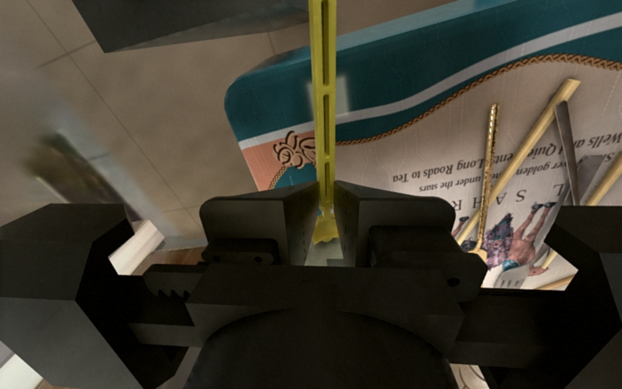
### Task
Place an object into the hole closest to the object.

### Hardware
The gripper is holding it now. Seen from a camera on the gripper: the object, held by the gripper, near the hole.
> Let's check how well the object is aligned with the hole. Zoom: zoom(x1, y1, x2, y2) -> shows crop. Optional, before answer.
zoom(240, 130, 420, 310)
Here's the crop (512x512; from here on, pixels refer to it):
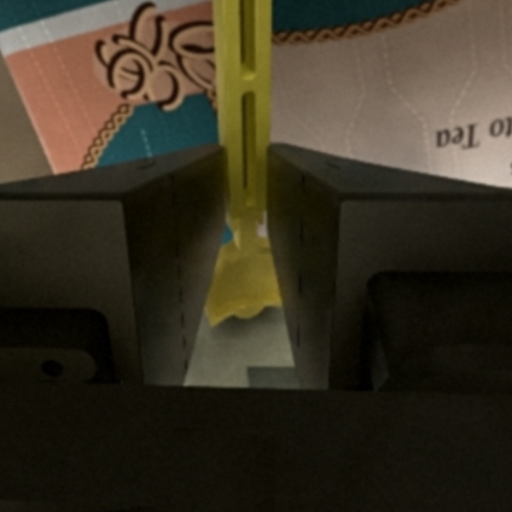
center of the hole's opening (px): (297, 378)
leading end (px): (246, 311)
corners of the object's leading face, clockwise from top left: (205, 315), (281, 295), (287, 308), (210, 328)
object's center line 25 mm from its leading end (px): (245, 239)
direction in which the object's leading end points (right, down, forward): [0.06, 0.80, 0.60]
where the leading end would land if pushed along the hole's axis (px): (249, 333)

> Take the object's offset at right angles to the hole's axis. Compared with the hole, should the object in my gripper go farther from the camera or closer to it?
It should go closer to the camera.

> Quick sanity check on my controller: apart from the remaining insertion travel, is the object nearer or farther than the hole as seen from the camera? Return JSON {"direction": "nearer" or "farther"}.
{"direction": "farther"}

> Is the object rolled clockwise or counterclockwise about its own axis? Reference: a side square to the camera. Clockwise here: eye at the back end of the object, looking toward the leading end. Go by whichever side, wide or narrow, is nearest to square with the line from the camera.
counterclockwise

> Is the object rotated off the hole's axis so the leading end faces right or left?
left

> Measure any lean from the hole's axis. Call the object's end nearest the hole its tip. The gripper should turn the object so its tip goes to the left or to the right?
So the tip goes to the right.

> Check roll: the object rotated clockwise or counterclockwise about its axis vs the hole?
counterclockwise

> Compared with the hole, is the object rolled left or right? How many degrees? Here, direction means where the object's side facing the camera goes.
23° right

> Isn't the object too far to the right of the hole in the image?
No

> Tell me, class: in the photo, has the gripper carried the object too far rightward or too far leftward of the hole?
It has carried it too far leftward.

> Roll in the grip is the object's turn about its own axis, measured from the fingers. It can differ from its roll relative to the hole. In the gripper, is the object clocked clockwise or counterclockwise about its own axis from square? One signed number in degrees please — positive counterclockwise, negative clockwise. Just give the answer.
+21

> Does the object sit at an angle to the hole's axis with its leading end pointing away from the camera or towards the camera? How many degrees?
1° away
